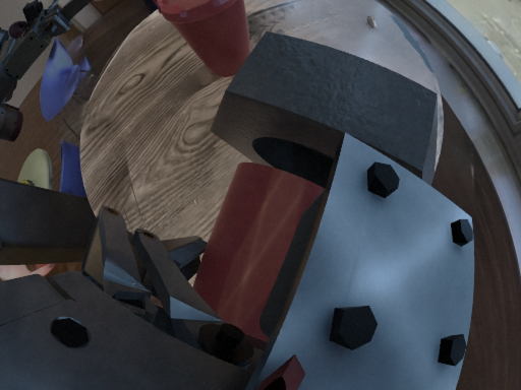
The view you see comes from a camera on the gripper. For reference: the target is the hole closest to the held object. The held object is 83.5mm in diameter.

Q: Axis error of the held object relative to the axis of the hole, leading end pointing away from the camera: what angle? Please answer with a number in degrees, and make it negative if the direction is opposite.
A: 3
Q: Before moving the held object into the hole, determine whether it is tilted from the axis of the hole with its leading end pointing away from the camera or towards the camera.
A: Away
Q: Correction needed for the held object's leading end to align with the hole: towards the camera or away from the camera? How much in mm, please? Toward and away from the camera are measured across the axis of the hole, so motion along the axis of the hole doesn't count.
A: Hard to tell from this view: probably between 2.0 mm towards and 9.0 mm away. I'd look again from closer, or from another side.
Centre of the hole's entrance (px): x=312, y=174
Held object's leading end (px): x=301, y=197
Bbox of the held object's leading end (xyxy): [237, 162, 367, 226]
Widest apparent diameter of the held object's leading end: 142 px
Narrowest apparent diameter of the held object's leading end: 29 px
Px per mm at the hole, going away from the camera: 0.4
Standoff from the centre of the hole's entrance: 17.8 mm
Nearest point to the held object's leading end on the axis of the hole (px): x=301, y=199
